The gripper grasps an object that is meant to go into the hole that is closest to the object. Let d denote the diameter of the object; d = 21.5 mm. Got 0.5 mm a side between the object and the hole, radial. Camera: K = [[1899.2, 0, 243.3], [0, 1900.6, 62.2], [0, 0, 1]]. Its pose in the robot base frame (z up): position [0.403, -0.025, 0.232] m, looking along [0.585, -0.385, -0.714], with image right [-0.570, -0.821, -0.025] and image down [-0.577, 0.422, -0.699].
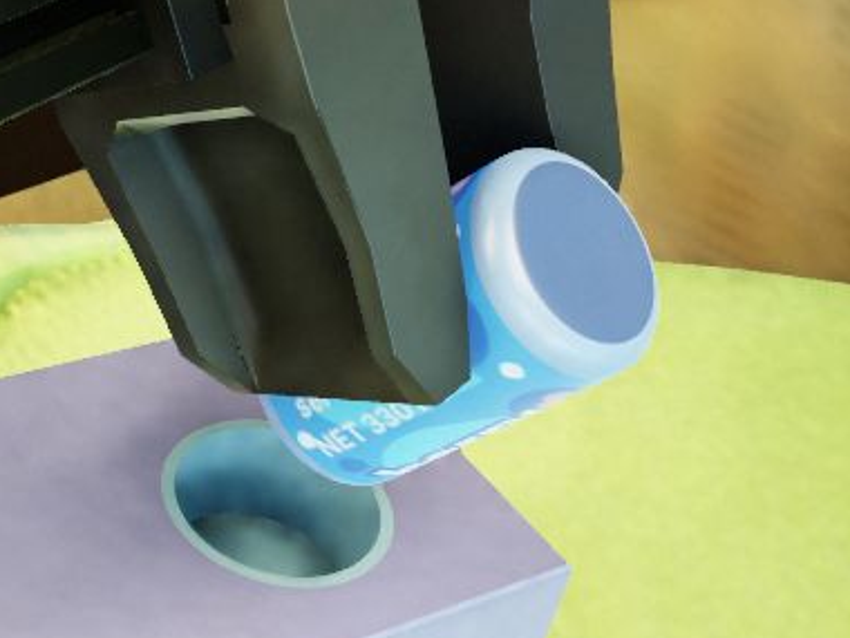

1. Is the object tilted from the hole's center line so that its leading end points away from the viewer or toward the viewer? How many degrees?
away, 19 deg

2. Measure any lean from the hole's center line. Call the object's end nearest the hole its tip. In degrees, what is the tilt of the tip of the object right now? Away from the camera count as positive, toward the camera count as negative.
+19°

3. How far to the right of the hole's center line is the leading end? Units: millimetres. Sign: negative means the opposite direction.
1.5

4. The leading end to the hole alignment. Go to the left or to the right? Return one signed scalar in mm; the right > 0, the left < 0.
-1.5

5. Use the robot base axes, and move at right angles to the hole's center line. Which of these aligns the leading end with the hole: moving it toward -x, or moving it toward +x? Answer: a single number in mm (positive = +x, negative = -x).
1.5

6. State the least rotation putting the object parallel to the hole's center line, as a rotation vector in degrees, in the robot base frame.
[-6, 32, 13]

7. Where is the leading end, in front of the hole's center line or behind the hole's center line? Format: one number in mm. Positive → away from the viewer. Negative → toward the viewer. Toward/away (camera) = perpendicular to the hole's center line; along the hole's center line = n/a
-0.6

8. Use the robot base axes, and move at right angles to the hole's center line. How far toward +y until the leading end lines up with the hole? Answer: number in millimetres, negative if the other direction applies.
0.5

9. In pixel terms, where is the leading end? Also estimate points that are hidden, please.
[325, 388]

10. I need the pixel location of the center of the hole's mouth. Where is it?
[277, 499]

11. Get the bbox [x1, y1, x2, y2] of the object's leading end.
[244, 293, 403, 487]

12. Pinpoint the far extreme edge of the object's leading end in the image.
[359, 319]

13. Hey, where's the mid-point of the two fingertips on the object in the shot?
[444, 328]

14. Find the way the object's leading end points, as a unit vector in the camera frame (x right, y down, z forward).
[-0.58, 0.45, 0.68]

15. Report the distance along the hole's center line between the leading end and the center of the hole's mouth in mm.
16.0 mm

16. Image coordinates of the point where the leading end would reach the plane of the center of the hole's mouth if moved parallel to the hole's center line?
[290, 507]

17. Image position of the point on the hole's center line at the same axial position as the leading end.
[311, 380]

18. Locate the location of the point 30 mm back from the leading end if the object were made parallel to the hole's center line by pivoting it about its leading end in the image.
[398, 138]
